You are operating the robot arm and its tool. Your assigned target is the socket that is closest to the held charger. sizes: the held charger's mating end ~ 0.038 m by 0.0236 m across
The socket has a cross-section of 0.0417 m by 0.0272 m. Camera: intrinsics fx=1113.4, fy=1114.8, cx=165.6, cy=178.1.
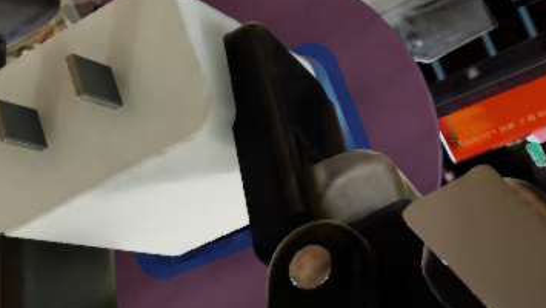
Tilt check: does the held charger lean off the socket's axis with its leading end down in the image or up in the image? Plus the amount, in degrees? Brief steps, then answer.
Leading end at [235, 160]
50 mm back along its center line: [68, 107]
If it were straight, that would be at [222, 159]
The difference has a component of 52.5 px up in the image
At about 7.71 px/mm, that's 52.5 / 7.71 = 6.8 mm
Its tail end leans asin(6.8 / 50) = 8° that way, so its leading end points down in the image
Final answer: Down, 8°
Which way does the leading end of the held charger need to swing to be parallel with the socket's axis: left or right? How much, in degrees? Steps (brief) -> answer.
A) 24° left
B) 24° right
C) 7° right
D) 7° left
Leading end at [235, 160]
50 mm back along its center line: [68, 107]
If it were straight, that would be at [222, 159]
The difference has a component of 158.0 px left
At about 7.65 px/mm, that's 158.0 / 7.65 = 20.7 mm
Its tail end leans asin(20.7 / 50) = 24° that way, so its leading end points right
Final answer: A
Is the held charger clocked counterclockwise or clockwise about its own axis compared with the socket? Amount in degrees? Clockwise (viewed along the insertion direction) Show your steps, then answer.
Across its leading end, its midline runs from [213, 99] to [257, 222]
Matched to the socket, that would run from [214, 99] to [256, 223]
So it's rolled about 1° counterclockwise
Final answer: Counterclockwise, 1°
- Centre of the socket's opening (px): [236, 162]
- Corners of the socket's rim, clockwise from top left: [102, 136], [316, 48], [373, 189], [158, 275]
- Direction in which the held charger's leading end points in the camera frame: [0.50, 0.12, 0.86]
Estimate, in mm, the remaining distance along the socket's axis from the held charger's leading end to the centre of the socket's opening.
Can't tell exactly when looking along the axis: roughly 0 to 18 mm. A look from the side would settle it.
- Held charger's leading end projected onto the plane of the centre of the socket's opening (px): [236, 160]
